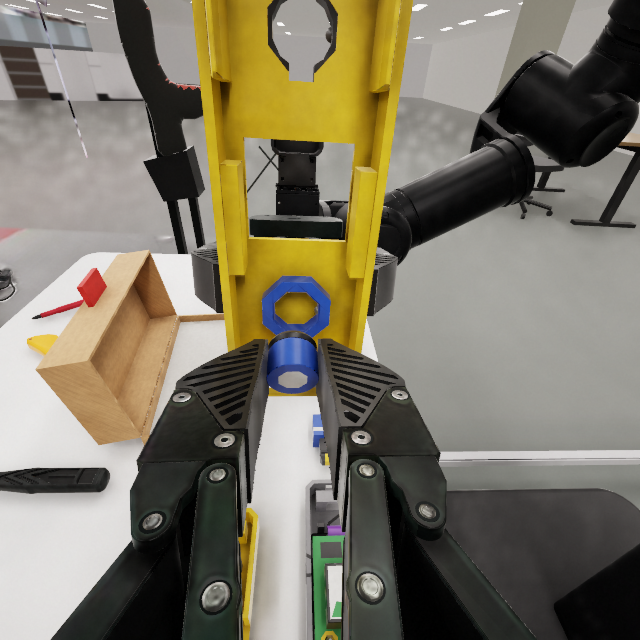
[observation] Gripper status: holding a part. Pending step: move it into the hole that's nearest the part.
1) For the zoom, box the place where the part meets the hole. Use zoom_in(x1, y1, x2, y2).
zoom_in(200, 260, 340, 400)
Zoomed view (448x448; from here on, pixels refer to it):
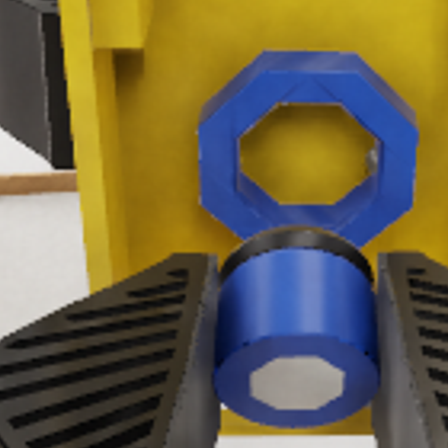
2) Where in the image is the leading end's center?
(296, 269)
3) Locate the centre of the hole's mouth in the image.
(307, 169)
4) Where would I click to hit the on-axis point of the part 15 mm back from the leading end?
(297, 355)
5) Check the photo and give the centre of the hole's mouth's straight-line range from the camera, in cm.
18.3 cm
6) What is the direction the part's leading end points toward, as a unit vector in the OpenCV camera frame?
[-0.06, -0.72, 0.69]
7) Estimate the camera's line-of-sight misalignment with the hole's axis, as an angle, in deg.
30.1°
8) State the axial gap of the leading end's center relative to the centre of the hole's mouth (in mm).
29 mm
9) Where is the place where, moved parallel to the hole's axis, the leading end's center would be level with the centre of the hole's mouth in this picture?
(295, 166)
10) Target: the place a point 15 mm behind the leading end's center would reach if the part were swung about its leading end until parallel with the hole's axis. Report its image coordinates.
(296, 335)
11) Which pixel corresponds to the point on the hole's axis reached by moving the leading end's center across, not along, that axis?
(310, 272)
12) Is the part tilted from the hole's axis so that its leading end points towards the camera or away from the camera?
towards
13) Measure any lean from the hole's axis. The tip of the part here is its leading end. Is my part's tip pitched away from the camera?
No.
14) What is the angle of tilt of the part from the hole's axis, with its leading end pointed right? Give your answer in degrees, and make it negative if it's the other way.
0.0
